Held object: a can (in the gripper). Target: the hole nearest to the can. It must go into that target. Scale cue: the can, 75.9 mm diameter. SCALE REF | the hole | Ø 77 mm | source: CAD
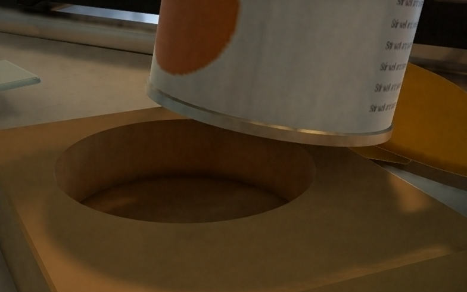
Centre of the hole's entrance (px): (183, 163)
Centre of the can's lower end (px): (266, 108)
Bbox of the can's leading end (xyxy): [145, 78, 390, 146]
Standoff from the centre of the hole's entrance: 11.6 mm
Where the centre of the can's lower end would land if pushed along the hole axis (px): (264, 143)

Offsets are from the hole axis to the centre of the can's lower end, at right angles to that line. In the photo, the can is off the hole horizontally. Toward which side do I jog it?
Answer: The left side

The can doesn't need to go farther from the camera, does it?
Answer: No, it doesn't.

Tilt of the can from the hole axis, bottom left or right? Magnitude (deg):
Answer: Left, 9°

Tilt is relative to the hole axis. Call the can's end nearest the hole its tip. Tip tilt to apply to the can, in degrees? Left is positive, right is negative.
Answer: -9°

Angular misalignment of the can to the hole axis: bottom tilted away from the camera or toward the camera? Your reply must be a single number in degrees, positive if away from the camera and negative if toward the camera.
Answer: -7

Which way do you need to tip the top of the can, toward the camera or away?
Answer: toward
